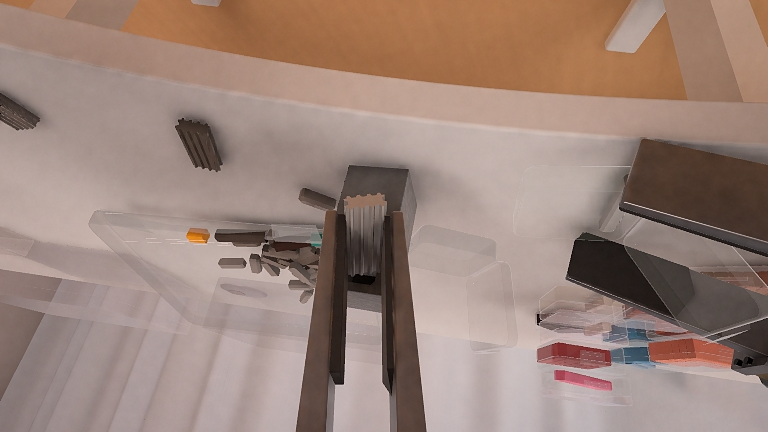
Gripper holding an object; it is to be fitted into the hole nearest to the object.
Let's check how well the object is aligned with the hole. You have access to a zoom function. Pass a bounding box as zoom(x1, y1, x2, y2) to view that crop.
zoom(280, 180, 410, 310)
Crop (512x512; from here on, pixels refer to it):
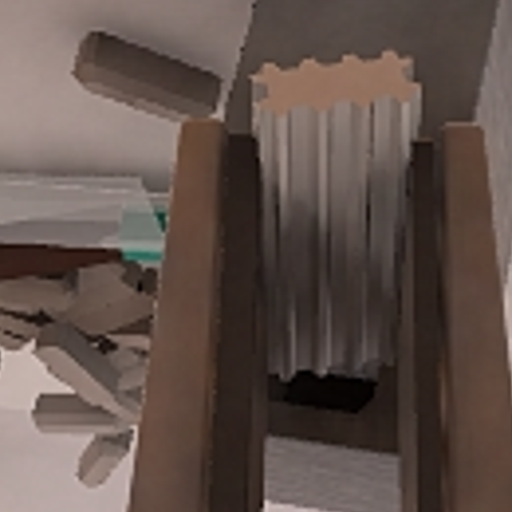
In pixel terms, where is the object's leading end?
(332, 346)
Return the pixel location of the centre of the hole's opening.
(305, 361)
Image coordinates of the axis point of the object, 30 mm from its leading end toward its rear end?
(335, 133)
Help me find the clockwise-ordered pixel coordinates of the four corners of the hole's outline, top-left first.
(243, 309), (388, 328), (369, 415), (221, 393)
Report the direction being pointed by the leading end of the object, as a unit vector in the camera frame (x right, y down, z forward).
[-0.04, 0.72, 0.69]
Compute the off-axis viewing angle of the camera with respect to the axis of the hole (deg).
23°
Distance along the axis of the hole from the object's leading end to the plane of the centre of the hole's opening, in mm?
12.4 mm
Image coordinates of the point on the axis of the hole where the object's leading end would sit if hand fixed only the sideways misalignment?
(276, 323)
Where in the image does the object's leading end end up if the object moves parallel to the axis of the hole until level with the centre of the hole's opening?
(358, 383)
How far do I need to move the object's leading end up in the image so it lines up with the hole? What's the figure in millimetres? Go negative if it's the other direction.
2.9
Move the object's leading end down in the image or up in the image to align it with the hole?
up
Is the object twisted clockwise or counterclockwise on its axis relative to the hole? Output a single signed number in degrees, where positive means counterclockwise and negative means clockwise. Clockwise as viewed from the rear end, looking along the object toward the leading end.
25
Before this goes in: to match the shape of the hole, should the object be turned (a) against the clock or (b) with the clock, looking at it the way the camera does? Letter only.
b
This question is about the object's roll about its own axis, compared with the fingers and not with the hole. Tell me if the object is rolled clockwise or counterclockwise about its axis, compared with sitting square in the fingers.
counterclockwise
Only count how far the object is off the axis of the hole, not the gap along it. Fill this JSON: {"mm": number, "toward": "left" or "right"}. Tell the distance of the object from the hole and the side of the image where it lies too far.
{"mm": 6.1, "toward": "right"}
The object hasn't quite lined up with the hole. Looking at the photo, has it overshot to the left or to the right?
It has overshot to the right.
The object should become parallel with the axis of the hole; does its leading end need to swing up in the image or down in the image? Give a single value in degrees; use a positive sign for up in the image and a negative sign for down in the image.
20
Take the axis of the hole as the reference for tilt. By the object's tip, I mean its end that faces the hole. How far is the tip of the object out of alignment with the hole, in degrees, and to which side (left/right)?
12 degrees, left
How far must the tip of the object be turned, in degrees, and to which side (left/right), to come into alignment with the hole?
12 degrees, right
